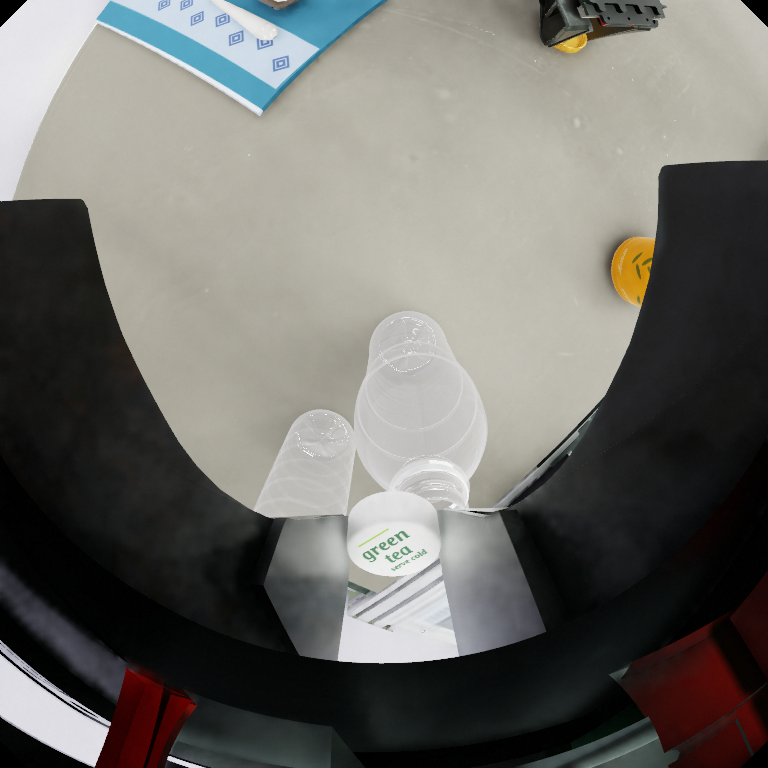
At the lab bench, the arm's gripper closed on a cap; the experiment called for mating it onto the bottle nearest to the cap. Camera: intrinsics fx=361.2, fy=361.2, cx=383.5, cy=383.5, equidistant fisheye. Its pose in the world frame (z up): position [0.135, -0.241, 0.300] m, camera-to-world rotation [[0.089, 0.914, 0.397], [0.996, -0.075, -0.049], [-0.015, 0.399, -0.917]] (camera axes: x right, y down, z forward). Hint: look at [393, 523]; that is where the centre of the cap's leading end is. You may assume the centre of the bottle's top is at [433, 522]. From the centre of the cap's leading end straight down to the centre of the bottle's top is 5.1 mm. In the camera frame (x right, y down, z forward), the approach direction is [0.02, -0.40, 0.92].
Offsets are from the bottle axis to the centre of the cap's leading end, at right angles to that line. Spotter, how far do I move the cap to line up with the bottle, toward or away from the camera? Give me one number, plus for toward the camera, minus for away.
-6.2 mm
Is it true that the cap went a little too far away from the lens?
No
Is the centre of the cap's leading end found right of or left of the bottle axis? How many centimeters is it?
Left, 1.40 cm
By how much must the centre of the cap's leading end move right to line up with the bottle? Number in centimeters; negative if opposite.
1.40
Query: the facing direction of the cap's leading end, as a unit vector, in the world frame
[-0.03, -0.02, -1.00]
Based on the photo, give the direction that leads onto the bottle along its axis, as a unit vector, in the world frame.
[0.00, 0.00, -1.00]
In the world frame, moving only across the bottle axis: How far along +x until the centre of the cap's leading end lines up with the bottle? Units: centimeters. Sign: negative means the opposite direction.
0.60
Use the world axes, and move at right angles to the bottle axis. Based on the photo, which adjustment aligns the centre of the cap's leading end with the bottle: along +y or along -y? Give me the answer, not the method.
+y
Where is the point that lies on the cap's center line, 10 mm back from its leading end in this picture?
[393, 545]
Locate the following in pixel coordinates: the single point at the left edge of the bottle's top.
[398, 525]
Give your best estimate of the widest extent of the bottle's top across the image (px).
69 px
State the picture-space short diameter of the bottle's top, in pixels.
47 px
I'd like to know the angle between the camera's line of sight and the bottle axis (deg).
46 deg
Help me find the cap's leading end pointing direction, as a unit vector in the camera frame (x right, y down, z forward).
[-0.01, -0.42, 0.91]
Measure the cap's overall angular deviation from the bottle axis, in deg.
2 deg
